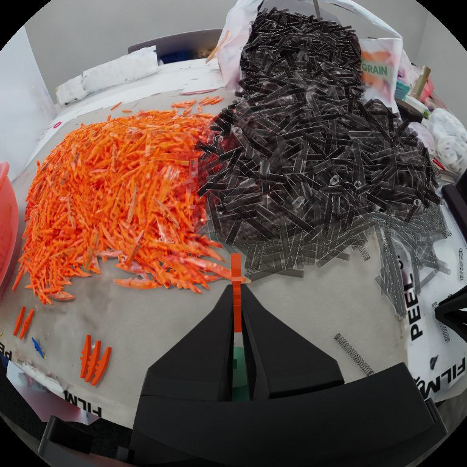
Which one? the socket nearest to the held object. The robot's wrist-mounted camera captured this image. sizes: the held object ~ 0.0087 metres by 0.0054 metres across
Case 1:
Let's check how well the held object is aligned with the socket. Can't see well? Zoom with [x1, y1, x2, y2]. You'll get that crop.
[170, 270, 290, 390]
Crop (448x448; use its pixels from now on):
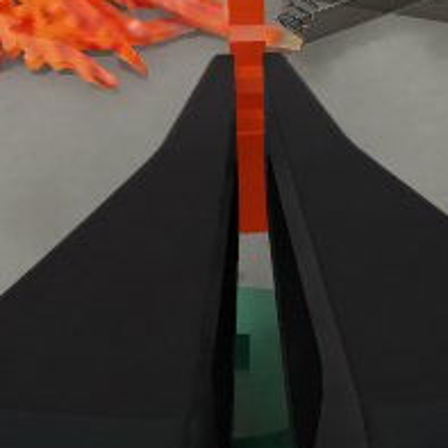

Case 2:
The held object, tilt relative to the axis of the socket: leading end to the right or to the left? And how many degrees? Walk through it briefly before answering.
Leading end at (252, 230)
30 mm back along its center line: (247, 57)
If it were straight, that would be at (246, 52)
The difference has a component of 0.5 px to the right
At about 6.6 px/mm, that's 0.5 / 6.6 = 0.1 mm
Its tail end leans asin(0.1 / 30) = 0° that way
Answer: 0°

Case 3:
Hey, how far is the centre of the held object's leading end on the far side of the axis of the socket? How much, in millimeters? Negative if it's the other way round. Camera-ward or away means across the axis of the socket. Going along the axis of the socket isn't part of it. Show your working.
Leading end at (252, 230), socket at (224, 351)
Gap along the axis ≈ 20.9 mm
Pushed straight in, it lands at (256, 337)
Its miss has a component of 13.3 px further from the camera
Scale that way ≈ 3.03 px/mm
Offset = 13.3 / 3.03 = 4.4 mm
Answer: 4.4

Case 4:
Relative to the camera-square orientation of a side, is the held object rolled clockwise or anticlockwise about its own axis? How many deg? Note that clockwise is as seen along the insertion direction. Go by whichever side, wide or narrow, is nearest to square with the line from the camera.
1° anticlockwise

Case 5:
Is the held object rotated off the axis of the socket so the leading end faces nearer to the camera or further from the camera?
further

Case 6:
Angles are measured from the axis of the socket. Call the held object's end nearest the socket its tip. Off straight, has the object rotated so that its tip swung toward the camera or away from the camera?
Away from the camera

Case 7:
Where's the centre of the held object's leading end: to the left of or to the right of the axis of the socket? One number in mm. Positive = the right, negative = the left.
5.4

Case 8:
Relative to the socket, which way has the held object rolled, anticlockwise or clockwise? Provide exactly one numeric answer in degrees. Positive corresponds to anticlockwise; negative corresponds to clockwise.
1

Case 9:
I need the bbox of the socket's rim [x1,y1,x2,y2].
[196, 333, 249, 370]

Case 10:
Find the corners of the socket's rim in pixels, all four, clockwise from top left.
(200, 334), (249, 333), (249, 369), (196, 370)

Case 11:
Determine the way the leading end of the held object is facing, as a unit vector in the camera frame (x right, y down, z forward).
[0.03, 1.00, 0.05]

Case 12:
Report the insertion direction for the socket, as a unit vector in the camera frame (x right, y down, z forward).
[0.03, 1.00, -0.06]

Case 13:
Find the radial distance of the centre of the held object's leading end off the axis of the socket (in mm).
7.0
